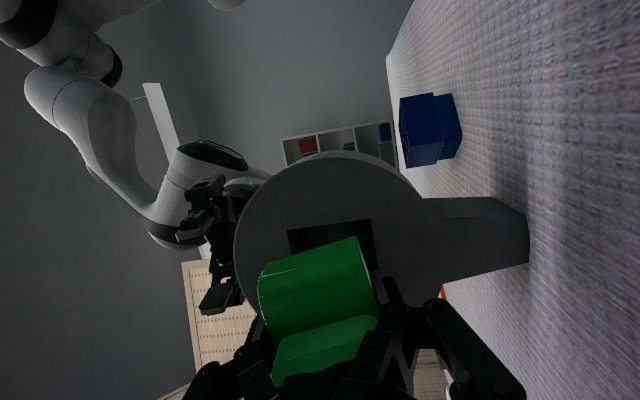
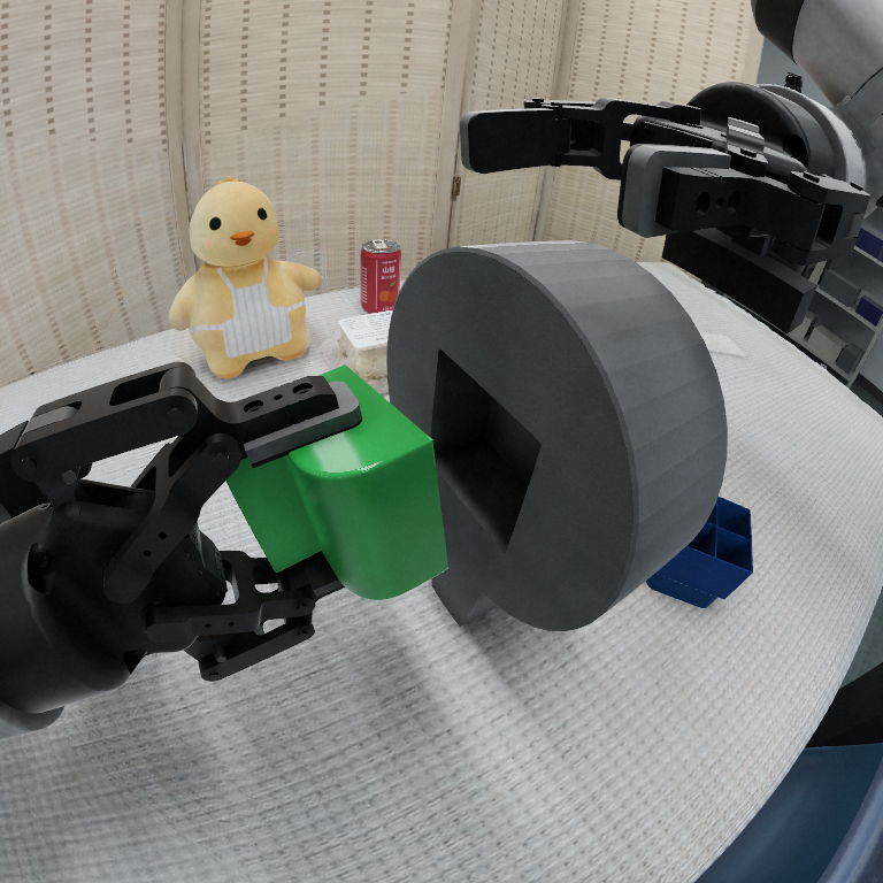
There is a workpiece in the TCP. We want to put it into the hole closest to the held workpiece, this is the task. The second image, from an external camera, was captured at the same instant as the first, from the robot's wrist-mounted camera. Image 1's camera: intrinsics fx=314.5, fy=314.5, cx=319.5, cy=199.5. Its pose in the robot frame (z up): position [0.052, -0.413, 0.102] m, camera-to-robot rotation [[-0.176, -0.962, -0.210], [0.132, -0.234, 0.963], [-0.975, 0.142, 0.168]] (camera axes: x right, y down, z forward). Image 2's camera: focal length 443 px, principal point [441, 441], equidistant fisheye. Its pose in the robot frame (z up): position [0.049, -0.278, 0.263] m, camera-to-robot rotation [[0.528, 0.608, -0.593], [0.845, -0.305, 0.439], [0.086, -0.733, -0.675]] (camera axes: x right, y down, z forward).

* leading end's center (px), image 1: [325, 292]
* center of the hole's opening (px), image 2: [473, 453]
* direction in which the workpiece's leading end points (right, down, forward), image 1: [0.05, -0.17, 0.98]
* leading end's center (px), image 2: [394, 466]
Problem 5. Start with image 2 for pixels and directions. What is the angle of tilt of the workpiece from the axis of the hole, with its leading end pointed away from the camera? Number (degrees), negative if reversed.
-2
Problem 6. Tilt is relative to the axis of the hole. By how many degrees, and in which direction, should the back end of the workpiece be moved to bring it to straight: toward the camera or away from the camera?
2°, toward the camera
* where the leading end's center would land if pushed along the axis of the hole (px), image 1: [330, 269]
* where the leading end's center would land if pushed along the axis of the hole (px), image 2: [468, 439]
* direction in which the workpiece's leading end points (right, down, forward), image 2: [0.82, -0.40, 0.41]
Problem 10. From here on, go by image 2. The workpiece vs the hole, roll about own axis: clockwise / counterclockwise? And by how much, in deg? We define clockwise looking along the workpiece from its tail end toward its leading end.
9° counterclockwise
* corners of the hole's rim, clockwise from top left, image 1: [285, 230], [370, 218], [382, 297], [302, 304]
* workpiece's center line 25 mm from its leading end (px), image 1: [324, 312]
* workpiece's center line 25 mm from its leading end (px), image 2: [335, 494]
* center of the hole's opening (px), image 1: [334, 263]
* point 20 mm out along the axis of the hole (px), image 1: [332, 276]
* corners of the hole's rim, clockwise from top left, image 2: [438, 347], [542, 444], [504, 554], [428, 459]
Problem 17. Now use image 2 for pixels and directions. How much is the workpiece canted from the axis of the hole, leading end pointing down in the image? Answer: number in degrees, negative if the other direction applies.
-6
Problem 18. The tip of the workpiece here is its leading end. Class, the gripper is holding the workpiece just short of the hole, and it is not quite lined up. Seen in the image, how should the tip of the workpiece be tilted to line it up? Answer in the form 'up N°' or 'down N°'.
down 6°
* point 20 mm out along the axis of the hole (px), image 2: [431, 469]
